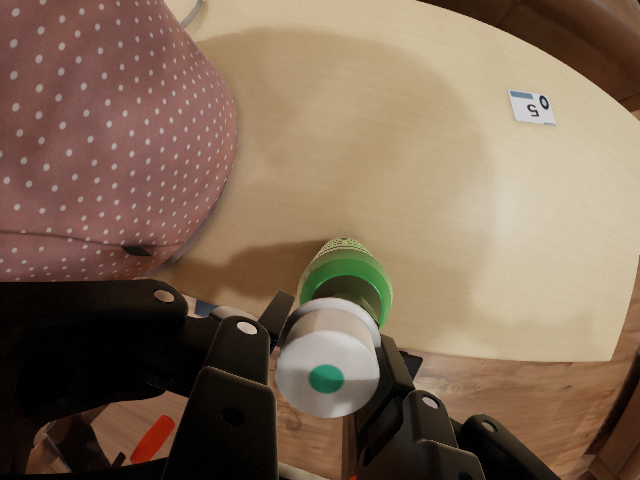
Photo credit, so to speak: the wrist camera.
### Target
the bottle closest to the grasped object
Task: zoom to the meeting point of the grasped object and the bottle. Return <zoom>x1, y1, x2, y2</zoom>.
<zoom>260, 250, 430, 420</zoom>
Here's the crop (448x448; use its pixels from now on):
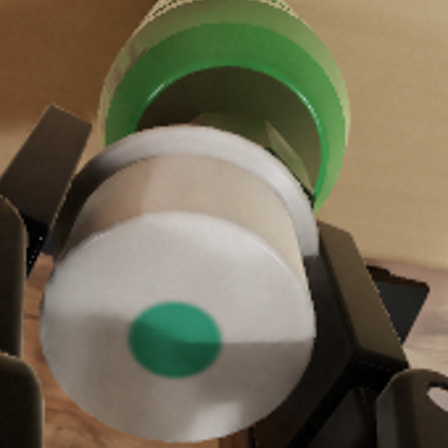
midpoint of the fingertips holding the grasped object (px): x=174, y=228
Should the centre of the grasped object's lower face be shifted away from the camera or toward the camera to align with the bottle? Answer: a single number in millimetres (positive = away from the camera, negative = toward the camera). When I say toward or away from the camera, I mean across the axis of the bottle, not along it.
4.1
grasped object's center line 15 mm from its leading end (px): x=178, y=303
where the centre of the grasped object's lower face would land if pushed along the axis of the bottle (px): x=190, y=199
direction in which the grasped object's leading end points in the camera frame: [0.08, -0.06, 0.99]
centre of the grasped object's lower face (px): x=184, y=250
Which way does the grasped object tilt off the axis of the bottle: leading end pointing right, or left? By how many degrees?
0°
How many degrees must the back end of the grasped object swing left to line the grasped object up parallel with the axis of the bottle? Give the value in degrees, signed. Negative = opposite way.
0
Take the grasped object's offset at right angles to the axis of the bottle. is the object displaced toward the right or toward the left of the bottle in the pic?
toward the left
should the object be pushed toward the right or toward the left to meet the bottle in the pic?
toward the right
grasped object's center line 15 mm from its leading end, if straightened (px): x=178, y=302
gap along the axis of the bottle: 19.5 mm
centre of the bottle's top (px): x=229, y=223
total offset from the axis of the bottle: 7.6 mm
